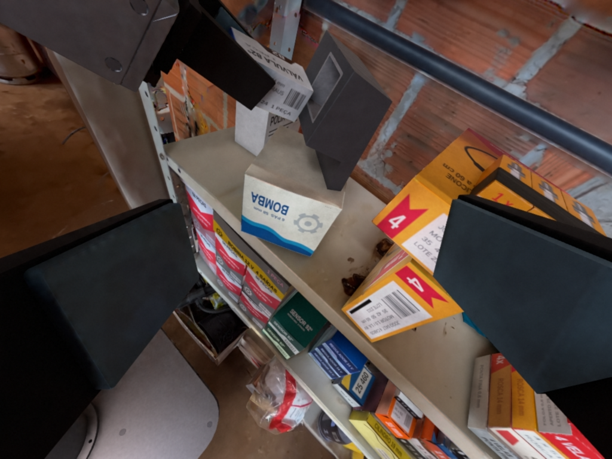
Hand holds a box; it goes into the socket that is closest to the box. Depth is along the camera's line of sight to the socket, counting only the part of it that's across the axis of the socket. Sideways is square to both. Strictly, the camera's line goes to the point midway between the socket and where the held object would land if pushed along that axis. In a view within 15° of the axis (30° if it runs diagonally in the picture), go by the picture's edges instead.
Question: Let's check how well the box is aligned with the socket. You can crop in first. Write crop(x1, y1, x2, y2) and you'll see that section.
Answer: crop(250, 60, 400, 210)
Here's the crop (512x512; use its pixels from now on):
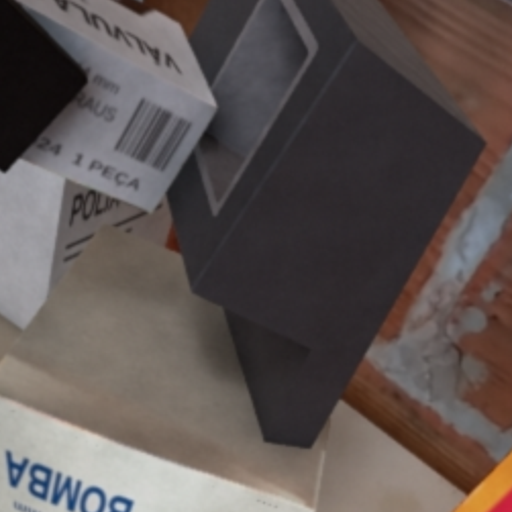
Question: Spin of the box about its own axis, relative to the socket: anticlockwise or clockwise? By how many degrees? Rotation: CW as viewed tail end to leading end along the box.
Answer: Clockwise, 5.1 degrees
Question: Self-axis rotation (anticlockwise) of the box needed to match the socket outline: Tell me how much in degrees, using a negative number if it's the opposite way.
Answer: 5.1
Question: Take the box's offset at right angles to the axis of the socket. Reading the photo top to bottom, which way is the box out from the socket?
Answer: Toward the bottom
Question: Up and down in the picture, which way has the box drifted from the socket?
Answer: Down
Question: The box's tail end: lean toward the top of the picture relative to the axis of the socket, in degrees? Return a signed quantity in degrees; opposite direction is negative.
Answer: -2.7
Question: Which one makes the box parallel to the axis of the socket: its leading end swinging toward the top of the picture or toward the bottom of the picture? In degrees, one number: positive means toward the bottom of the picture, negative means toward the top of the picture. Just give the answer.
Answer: 2.7
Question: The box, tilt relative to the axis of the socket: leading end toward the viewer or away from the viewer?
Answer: Away
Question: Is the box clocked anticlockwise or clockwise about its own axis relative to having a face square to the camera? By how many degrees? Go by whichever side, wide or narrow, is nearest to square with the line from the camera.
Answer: Clockwise, 24.2 degrees
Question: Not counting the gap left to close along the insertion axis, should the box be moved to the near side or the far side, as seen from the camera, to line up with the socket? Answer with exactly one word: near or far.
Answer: near
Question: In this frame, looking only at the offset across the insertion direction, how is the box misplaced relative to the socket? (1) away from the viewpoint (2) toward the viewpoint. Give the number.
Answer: 1
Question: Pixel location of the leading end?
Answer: [166, 122]
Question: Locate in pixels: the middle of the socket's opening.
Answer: [244, 95]
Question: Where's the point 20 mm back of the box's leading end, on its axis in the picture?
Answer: [107, 92]
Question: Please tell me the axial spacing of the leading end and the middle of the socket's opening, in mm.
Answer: 8 mm
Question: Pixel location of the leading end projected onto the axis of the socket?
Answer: [219, 79]
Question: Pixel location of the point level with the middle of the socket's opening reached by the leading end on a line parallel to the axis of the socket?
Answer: [189, 135]
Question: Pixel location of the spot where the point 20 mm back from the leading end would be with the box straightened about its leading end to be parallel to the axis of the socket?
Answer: [103, 84]
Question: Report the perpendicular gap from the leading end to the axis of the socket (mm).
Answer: 29 mm
